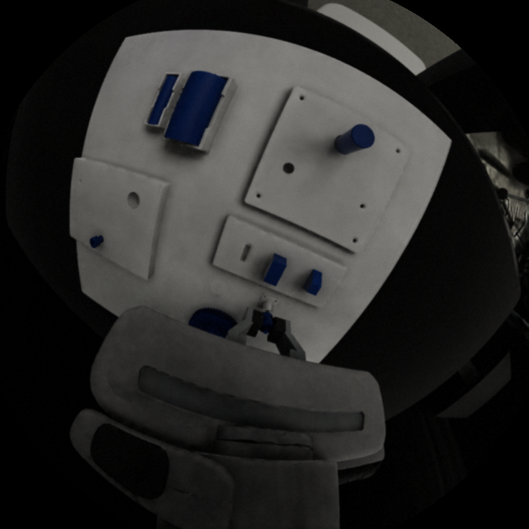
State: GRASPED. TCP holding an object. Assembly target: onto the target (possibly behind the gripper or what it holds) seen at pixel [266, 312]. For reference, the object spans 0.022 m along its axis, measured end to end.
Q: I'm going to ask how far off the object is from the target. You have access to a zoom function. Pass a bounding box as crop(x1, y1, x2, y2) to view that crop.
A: crop(210, 250, 310, 350)
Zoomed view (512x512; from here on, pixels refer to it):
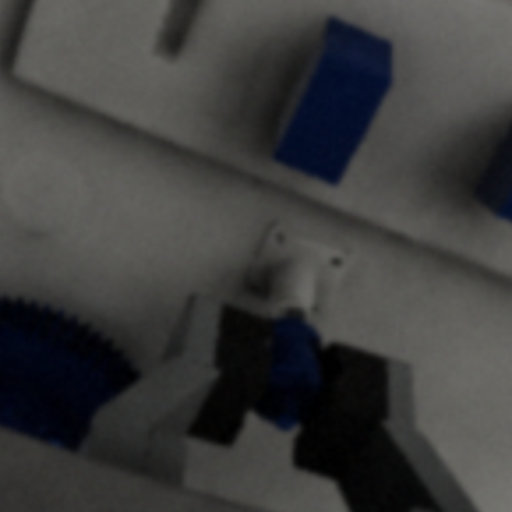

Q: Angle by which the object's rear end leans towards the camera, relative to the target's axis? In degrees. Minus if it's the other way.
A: 4

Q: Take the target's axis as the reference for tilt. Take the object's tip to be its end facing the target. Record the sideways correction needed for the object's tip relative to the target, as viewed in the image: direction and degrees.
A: Right, 5°

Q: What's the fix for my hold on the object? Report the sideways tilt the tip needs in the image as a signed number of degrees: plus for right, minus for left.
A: 5°

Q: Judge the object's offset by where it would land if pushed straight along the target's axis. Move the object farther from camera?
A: Yes

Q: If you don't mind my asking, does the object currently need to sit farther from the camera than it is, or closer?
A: farther

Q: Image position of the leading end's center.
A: [284, 346]

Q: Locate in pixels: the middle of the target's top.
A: [288, 319]

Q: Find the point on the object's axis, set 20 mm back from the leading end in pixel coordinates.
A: [285, 418]

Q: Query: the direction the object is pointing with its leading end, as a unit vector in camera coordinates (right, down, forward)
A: [-0.01, -0.35, 0.94]

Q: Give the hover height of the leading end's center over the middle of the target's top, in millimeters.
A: 10.8 mm

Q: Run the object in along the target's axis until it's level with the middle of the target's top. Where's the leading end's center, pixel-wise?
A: [289, 310]
